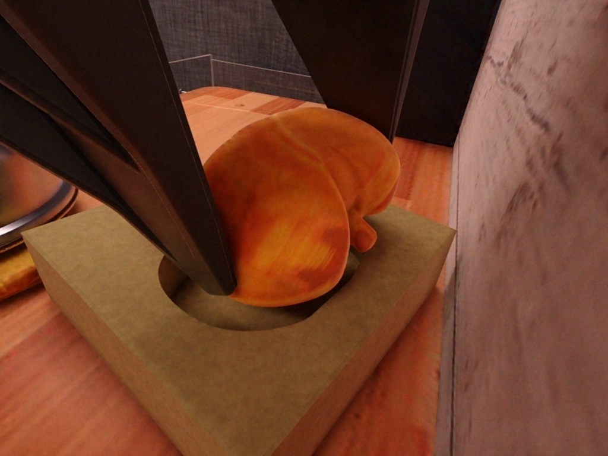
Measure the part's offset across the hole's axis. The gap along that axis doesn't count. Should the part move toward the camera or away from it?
toward
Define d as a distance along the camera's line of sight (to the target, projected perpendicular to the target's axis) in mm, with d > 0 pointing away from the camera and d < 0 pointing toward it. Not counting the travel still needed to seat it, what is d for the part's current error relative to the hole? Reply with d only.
3
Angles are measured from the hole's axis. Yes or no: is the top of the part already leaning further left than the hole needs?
yes
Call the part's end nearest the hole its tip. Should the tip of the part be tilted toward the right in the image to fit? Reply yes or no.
no
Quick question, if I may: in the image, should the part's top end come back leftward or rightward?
It should come back 5° rightward.
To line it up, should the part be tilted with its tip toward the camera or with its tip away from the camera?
Tilt it 13° with its tip toward the camera.
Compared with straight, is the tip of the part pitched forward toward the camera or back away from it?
The tip is pitched back away from the camera.
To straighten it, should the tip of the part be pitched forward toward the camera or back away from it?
The tip should be pitched forward toward the camera.
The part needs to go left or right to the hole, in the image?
Left
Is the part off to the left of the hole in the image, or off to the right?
It's off to the right.
